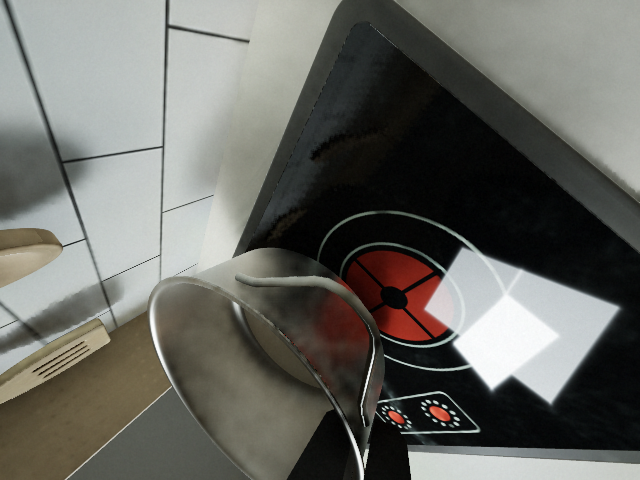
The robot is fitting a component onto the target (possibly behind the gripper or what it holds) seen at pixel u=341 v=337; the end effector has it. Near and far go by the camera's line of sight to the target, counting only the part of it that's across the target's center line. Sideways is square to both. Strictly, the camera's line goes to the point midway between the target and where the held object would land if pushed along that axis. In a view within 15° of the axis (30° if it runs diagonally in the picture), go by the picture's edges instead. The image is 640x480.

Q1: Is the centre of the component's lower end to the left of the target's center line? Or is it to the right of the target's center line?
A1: Left
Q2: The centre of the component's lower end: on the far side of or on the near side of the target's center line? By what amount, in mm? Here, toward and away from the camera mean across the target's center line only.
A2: 5.6 mm to the near side
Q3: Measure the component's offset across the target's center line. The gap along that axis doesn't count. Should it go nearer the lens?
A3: No
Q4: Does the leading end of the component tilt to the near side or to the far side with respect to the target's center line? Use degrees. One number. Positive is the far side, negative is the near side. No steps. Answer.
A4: 8.3
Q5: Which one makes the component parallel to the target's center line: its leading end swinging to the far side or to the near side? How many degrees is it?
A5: 8.3 degrees to the near side
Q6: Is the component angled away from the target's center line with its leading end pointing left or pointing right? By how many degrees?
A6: 0.6 degrees left
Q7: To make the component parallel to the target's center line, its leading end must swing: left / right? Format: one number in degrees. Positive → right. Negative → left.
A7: 0.6
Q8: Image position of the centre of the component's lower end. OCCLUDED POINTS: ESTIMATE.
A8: (298, 327)
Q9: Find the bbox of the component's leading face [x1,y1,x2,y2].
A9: [237, 250, 380, 395]
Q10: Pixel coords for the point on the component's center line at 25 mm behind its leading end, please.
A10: (272, 356)
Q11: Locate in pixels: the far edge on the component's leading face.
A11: (273, 364)
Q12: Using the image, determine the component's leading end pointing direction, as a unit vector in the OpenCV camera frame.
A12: [0.49, -0.34, 0.80]
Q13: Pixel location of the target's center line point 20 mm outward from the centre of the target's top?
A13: (325, 361)
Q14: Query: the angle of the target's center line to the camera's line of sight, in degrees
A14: 57.0
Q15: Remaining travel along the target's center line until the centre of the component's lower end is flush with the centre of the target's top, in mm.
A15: 18.1 mm
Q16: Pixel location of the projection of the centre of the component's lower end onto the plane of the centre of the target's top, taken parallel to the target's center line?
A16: (315, 308)
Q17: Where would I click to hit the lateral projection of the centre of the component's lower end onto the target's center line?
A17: (327, 359)
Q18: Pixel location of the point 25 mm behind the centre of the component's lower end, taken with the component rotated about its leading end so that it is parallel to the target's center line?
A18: (270, 359)
